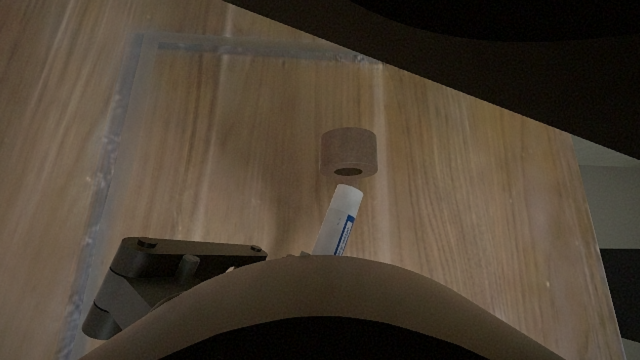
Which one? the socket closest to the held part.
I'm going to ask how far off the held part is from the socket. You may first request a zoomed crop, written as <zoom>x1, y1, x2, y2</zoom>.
<zoom>300, 120, 440, 260</zoom>
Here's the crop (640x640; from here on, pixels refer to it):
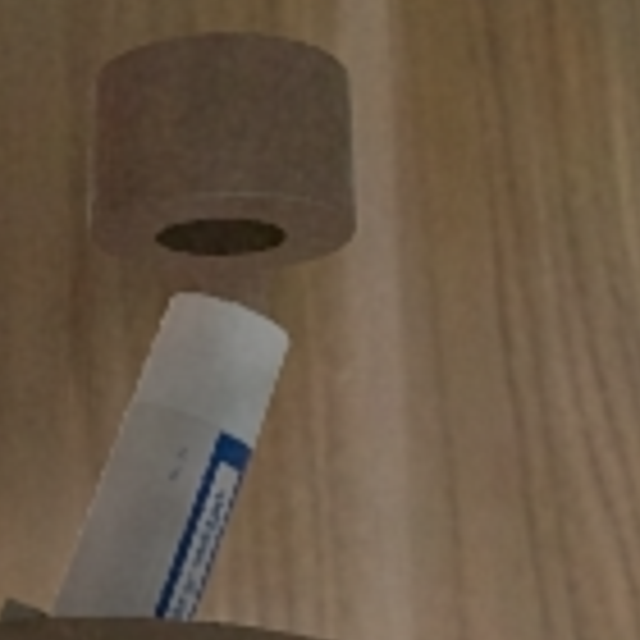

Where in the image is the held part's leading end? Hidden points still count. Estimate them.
(230, 319)

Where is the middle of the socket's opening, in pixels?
(220, 237)

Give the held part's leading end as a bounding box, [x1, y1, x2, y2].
[172, 292, 290, 345]

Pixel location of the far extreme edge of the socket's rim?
(221, 255)

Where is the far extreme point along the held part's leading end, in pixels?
(229, 335)

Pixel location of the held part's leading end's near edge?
(231, 301)

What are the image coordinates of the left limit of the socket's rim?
(155, 239)

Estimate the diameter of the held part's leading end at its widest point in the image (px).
125 px

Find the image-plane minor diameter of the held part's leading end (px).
33 px

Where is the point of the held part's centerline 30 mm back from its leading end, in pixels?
(158, 515)

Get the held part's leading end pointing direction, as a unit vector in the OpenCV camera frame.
[0.36, -0.90, 0.26]

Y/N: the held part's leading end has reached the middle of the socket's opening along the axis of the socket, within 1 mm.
No

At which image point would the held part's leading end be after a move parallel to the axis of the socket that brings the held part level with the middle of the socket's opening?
(228, 217)

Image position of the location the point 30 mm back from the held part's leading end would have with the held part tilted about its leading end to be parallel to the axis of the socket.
(233, 530)

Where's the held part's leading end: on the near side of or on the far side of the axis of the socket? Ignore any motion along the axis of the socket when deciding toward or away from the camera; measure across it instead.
Near side

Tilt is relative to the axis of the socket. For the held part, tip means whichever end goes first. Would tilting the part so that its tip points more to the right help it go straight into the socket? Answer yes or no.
no

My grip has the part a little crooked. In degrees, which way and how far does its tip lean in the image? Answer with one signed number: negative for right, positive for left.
-20°

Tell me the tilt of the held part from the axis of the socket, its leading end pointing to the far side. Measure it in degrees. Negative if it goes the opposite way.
+3

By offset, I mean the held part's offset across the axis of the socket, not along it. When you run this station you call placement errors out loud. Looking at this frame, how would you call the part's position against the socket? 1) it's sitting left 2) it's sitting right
2

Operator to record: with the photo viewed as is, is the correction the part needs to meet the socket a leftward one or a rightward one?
Leftward
